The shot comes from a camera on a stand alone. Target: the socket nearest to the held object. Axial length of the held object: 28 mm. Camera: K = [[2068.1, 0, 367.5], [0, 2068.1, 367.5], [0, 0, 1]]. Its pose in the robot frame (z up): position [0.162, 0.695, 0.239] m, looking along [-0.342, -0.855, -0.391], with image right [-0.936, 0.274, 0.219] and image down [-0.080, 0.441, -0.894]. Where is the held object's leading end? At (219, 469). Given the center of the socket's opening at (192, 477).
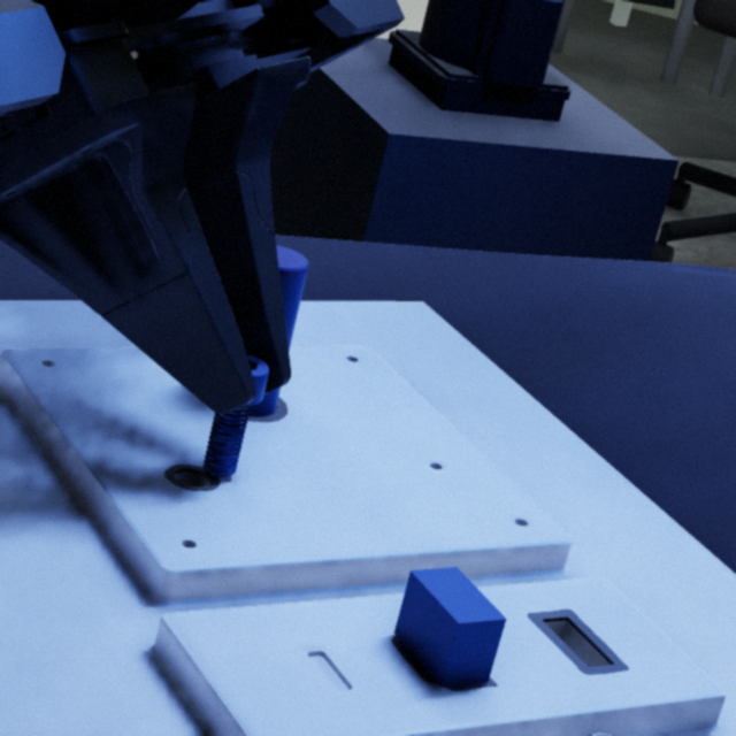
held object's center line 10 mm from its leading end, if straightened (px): (227, 432)
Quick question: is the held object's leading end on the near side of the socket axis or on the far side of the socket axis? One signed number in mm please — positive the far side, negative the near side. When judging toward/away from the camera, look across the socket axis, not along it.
5
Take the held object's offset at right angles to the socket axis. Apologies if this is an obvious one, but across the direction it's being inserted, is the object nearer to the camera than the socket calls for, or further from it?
further
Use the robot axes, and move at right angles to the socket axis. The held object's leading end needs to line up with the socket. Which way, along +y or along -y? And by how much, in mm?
3 mm +y
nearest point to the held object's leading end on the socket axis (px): (193, 473)
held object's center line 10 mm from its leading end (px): (227, 432)
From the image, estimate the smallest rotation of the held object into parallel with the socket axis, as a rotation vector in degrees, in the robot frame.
[0, 1, 0]
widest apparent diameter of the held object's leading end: 34 px
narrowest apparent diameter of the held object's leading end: 15 px
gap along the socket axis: 1 mm
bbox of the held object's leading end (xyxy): [202, 461, 235, 477]
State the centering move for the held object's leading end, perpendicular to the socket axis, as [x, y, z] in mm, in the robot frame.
[7.0, 2.9, 0.0]
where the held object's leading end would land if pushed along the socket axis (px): (218, 473)
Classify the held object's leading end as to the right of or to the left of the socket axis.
right
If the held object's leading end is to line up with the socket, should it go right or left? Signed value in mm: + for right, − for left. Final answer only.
-6
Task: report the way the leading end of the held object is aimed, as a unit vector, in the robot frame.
[0.01, 0.00, -1.00]
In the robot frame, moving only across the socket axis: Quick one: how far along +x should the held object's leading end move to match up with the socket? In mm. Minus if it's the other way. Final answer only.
7
